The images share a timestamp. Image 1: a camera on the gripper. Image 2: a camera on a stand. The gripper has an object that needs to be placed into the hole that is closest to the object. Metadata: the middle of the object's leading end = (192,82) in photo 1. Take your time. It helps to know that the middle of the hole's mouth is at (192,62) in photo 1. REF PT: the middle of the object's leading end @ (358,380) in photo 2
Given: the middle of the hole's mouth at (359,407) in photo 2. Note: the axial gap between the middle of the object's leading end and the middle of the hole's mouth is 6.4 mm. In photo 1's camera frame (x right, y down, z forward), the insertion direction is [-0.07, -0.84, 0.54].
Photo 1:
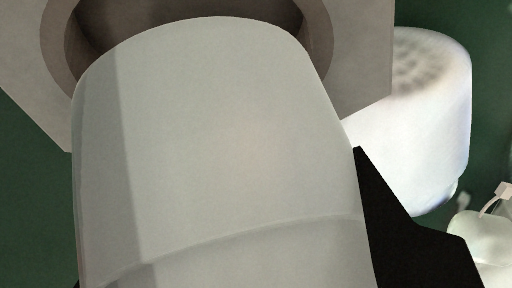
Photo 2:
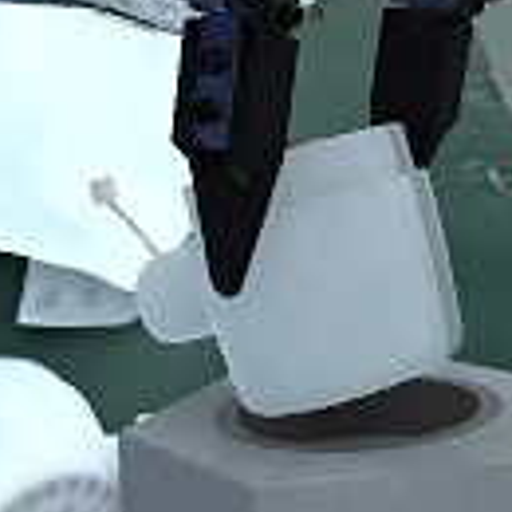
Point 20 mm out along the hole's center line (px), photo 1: (192,131)
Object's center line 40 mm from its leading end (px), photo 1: (233,250)
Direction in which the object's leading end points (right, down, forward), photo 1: [-0.26, -0.89, 0.37]
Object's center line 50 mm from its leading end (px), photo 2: (299,177)
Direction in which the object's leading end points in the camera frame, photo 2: [0.29, 0.96, -0.07]
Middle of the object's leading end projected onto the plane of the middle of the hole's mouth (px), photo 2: (359,407)
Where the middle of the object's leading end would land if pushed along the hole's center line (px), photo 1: (192,62)
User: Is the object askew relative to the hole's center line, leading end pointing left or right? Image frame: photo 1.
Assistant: Left
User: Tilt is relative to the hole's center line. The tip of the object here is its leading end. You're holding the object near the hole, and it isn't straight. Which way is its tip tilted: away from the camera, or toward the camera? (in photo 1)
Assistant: toward
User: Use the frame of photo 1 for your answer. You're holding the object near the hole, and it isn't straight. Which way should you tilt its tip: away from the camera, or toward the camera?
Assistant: away
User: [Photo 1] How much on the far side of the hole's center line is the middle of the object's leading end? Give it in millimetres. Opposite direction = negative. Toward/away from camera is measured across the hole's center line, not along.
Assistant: +0.1
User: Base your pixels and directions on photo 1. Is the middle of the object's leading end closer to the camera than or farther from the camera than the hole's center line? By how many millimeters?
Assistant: Farther, 0.1 mm
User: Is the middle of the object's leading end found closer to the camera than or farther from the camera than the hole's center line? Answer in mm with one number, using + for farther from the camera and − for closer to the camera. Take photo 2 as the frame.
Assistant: 0.0
